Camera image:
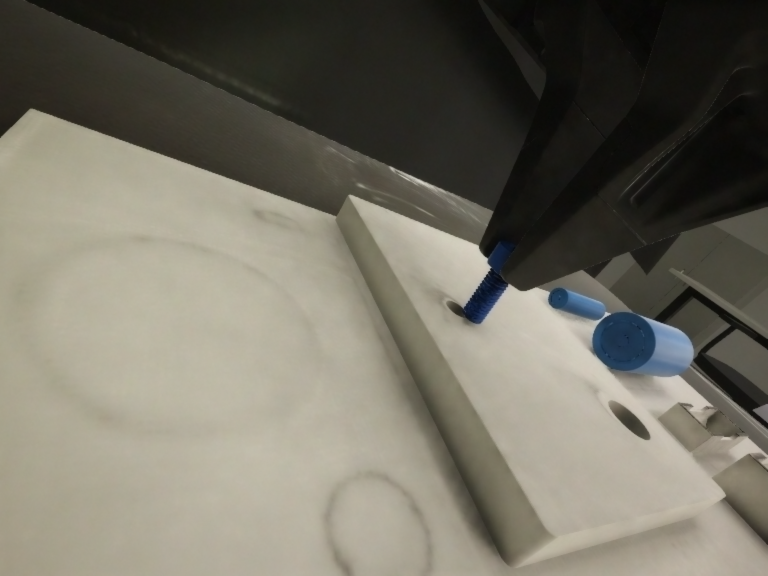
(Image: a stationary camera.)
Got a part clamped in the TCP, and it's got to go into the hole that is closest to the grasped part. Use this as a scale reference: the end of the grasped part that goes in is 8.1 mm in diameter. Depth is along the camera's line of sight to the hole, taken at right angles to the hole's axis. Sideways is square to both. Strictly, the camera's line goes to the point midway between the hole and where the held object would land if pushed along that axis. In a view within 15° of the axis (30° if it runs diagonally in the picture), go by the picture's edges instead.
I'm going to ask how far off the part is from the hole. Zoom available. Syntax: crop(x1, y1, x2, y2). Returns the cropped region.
crop(420, 260, 530, 370)
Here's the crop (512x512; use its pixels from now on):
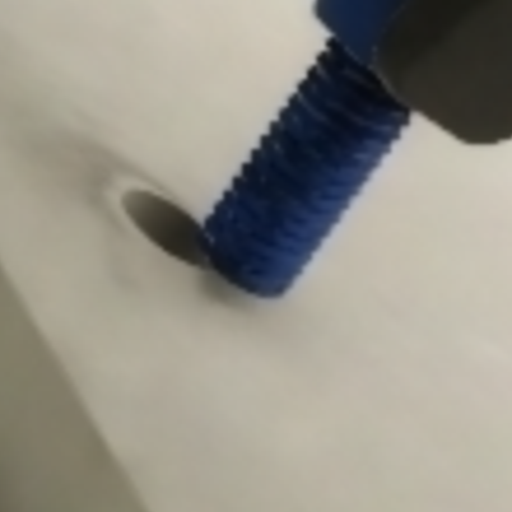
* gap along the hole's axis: 0.1 cm
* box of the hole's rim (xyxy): [123, 188, 221, 266]
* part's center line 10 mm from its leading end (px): (311, 162)
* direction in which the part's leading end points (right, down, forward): [-0.43, 0.78, 0.45]

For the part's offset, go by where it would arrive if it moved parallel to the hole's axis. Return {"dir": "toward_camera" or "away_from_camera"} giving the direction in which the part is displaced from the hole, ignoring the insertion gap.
{"dir": "toward_camera"}
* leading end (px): (239, 265)
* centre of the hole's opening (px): (172, 226)
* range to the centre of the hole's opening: 14.6 cm
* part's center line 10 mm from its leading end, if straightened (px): (319, 165)
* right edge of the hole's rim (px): (219, 263)

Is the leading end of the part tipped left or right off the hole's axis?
right
